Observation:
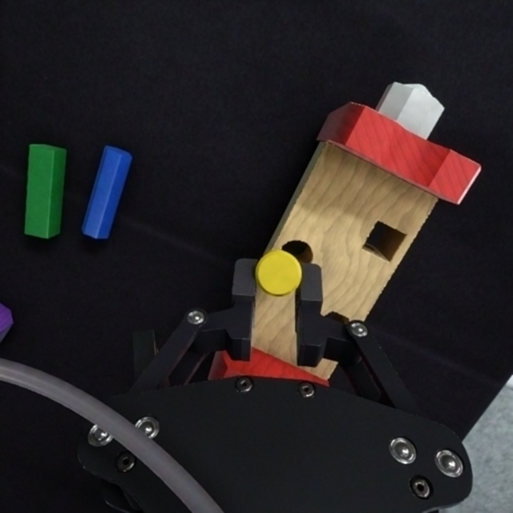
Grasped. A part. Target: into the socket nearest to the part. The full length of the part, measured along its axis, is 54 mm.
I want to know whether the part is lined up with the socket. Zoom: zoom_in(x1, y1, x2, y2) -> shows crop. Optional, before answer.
zoom_in(210, 220, 340, 350)
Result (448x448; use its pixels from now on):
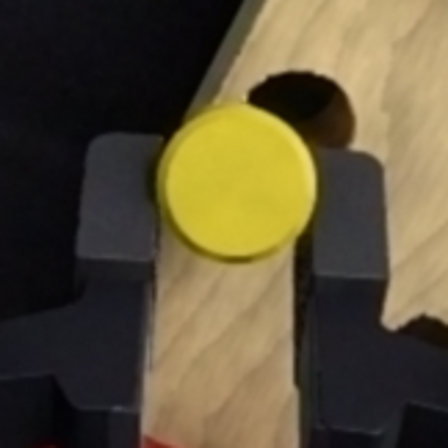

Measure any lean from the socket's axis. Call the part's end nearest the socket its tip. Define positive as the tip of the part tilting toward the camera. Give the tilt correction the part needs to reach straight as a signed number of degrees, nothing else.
14

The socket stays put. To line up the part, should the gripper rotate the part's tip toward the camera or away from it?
Rotate the tip 14° toward the camera.

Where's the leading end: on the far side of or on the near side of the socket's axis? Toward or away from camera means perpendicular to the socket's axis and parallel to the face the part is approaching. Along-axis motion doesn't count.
far side

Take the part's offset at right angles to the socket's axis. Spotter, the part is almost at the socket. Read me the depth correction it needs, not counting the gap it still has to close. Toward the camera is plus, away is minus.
+1.8 mm

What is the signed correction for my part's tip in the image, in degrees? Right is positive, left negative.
2°

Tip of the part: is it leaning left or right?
Left.
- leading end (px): (228, 158)
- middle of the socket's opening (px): (296, 126)
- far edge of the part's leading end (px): (232, 215)
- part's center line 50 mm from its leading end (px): (235, 184)
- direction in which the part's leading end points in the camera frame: [0.03, -0.03, 1.00]
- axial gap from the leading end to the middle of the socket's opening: 7.8 mm
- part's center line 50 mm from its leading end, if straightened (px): (225, 303)
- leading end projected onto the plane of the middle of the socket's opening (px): (228, 142)
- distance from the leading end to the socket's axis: 9.8 mm
